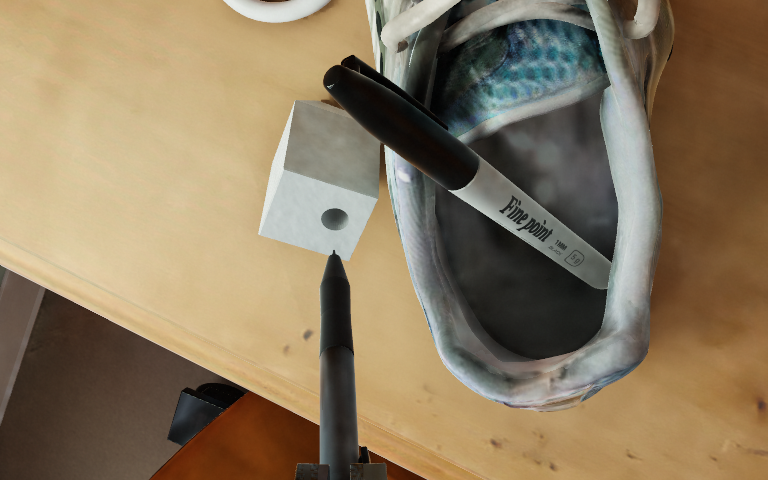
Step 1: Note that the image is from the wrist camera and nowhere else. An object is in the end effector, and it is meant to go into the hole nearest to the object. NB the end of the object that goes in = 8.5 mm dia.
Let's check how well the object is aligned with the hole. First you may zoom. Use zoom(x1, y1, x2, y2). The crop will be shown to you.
zoom(240, 150, 420, 330)
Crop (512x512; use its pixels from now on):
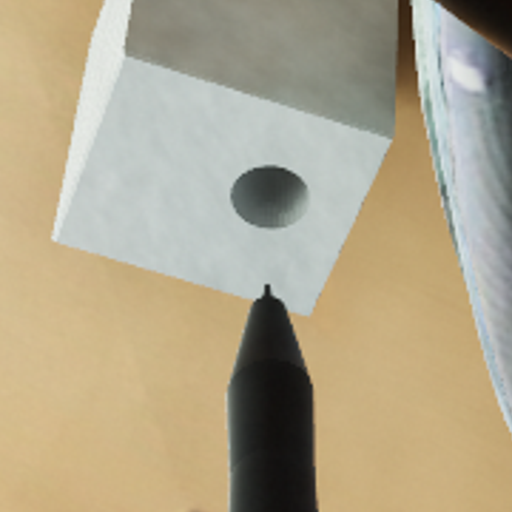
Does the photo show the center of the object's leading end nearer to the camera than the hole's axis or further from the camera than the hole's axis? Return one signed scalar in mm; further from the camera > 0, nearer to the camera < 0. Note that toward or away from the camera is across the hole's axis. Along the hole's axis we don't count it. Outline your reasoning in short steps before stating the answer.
Leading end at [266, 284], hole at [270, 197]
Gap along the axis ≈ 18.6 mm
Pushed straight in, it lands at [275, 181]
Its miss has a component of 16.4 px nearer to the camera
Scale that way ≈ 6.94 px/mm
Offset = 16.4 / 6.94 = 2.4 mm
Answer: -2.4
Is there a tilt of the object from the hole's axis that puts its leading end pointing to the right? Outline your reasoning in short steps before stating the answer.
Leading end at [266, 284]
30 mm back along its center line: [276, 453]
If it were straight, that would be at [250, 477]
The difference has a component of 23.5 px to the right
At about 10.16 px/mm, that's 23.5 / 10.16 = 2.3 mm
Its tail end leans asin(2.3 / 30) = 4° that way, so its leading end points to the left
Answer: No
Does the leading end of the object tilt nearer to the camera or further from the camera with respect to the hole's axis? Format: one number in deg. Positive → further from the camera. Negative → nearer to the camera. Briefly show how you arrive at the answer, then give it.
If it were straight, the object would be seen about 40° from end-on
It's seen about 34° from end-on
Its tail end leans 40 - 34 = 6° nearer to the camera, so its leading end points further from the camera
Answer: 6
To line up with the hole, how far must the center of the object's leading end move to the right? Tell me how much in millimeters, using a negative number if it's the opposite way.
-0.5
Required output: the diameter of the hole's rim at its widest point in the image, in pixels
79
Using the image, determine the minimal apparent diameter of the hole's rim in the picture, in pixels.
63
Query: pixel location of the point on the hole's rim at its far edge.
[267, 229]
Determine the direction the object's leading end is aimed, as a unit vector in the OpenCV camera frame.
[-0.08, -0.54, 0.84]
